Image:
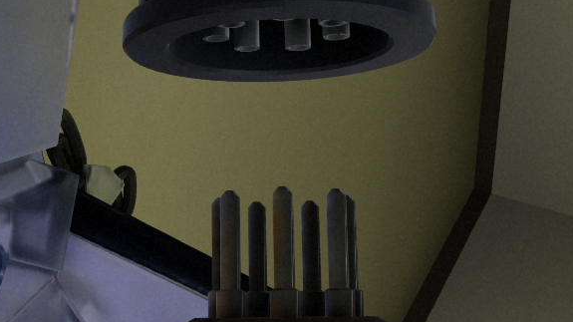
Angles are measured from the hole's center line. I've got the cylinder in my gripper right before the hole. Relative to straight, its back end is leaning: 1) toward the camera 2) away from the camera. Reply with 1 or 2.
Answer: 1
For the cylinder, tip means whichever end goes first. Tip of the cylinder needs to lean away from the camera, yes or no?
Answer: No
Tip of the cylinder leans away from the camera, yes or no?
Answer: Yes
